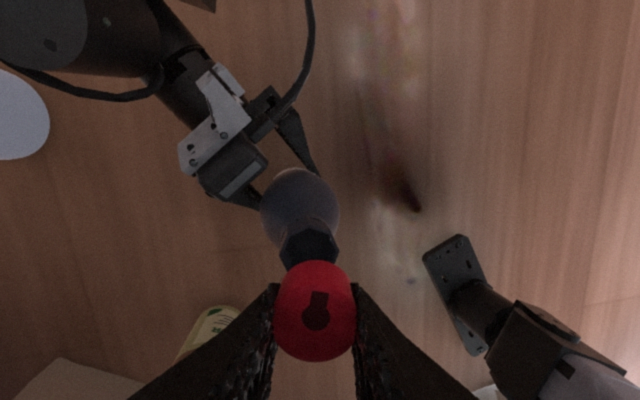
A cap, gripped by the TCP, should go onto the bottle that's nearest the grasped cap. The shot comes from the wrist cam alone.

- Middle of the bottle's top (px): (309, 253)
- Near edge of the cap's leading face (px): (309, 259)
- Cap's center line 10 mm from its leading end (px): (315, 308)
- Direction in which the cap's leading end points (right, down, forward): [0.02, -0.19, 0.98]
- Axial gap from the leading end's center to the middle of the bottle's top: 5 mm
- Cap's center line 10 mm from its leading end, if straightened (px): (319, 308)
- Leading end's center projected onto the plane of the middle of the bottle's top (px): (315, 287)

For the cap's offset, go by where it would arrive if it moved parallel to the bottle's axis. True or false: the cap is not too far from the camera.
False

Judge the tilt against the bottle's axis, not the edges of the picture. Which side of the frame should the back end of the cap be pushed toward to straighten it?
Right

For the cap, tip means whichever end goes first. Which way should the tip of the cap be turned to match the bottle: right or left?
Left
